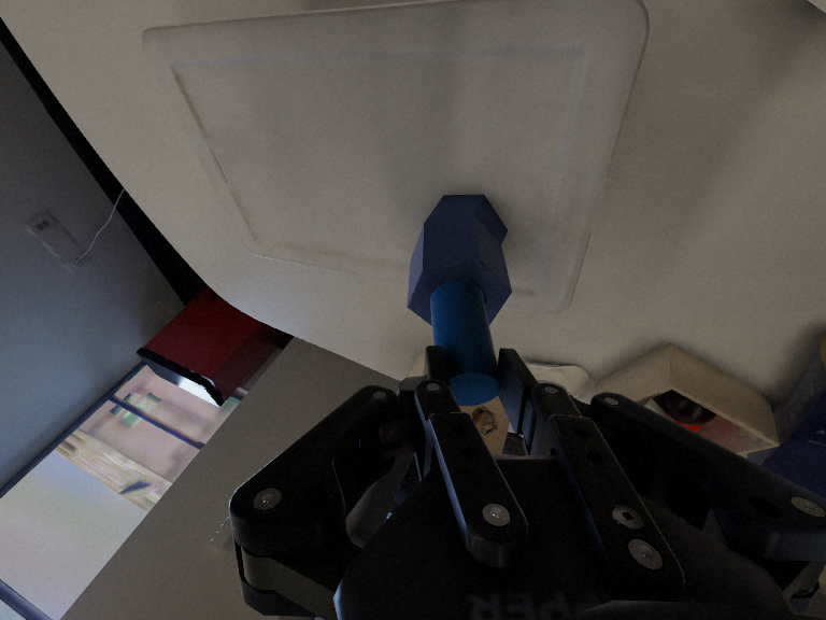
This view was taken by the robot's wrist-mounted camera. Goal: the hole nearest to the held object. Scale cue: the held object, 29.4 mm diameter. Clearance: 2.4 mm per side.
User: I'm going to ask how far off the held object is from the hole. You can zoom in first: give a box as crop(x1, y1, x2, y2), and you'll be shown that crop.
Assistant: crop(330, 200, 560, 430)
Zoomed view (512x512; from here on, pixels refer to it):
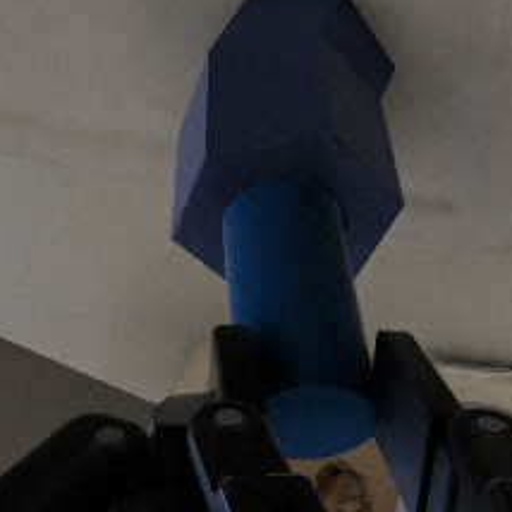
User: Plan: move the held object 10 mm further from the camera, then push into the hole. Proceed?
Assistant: Not yet. Swing the held object's back end 3° to the left, pivoting on its leading end. Then make that move, and slide it straight in.
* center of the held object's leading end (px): (280,219)
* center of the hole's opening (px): (284,224)
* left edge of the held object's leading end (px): (222,225)
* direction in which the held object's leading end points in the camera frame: [-0.02, -0.73, 0.68]
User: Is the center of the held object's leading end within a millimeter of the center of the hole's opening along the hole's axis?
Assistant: no
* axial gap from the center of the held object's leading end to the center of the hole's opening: 9 mm
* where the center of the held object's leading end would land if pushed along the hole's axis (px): (279,196)
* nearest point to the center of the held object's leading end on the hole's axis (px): (286,247)
